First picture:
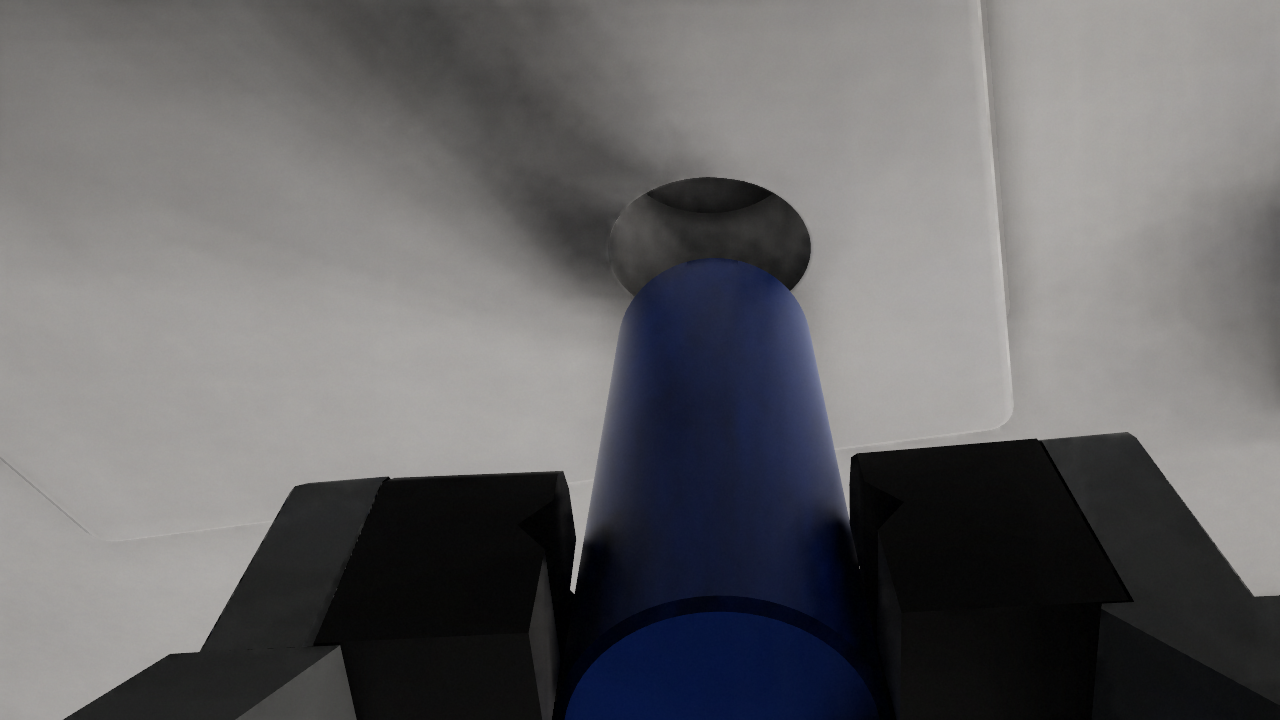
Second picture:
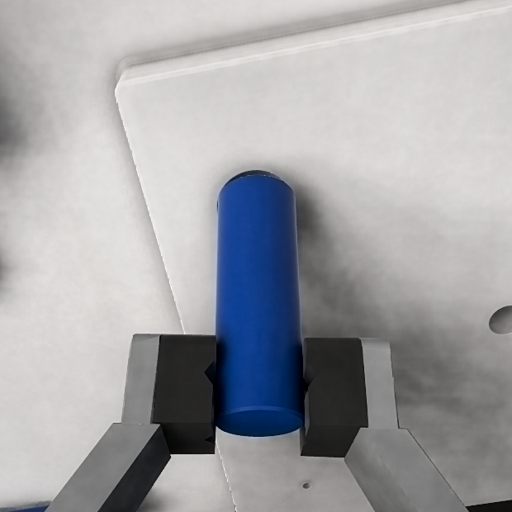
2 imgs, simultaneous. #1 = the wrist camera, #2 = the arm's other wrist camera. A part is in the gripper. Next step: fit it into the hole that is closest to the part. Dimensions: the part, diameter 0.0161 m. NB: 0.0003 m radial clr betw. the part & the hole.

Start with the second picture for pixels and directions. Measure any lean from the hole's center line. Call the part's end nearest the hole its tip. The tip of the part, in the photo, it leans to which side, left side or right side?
right

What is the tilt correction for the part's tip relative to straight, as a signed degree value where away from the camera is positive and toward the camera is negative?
+26.9°

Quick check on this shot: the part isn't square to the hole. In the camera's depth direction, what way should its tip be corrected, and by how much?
Away from the camera, 26.9°

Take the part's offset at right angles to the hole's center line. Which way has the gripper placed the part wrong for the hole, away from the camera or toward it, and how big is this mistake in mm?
Toward the camera, 4.8 mm.
